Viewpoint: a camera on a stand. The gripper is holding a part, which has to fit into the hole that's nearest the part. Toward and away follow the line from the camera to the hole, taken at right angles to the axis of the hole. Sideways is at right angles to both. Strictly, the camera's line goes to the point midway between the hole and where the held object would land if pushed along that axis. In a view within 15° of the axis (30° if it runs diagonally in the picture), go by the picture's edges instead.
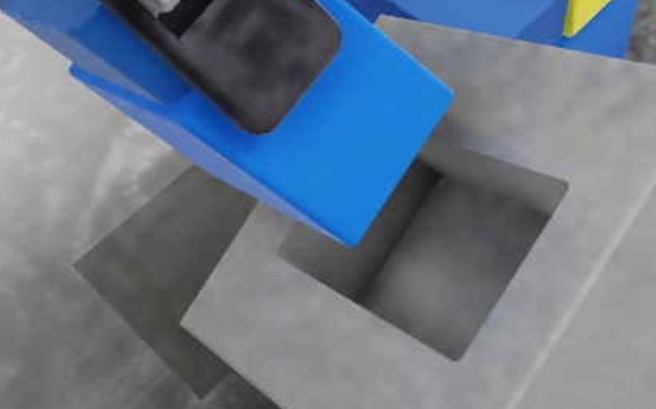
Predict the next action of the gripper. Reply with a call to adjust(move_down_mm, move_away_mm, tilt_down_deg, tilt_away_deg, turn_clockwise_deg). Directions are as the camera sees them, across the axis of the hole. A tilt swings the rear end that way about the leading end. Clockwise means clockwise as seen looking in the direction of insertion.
adjust(3.3, -26.8, 1, -1, 0)
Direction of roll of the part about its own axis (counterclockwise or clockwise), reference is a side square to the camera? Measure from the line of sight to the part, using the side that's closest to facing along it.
Counterclockwise
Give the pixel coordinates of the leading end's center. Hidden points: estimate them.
[320, 138]
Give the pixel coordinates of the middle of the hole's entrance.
[405, 223]
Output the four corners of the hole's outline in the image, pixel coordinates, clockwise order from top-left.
[364, 115], [572, 183], [458, 364], [274, 254]
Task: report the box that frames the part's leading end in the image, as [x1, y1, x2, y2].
[210, 50, 458, 250]
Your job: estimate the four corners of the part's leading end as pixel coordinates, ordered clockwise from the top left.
[294, 50], [458, 93], [354, 250], [210, 174]
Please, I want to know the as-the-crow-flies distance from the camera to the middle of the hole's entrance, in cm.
23.1 cm
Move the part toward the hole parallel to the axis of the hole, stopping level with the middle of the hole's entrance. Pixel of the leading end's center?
[352, 162]
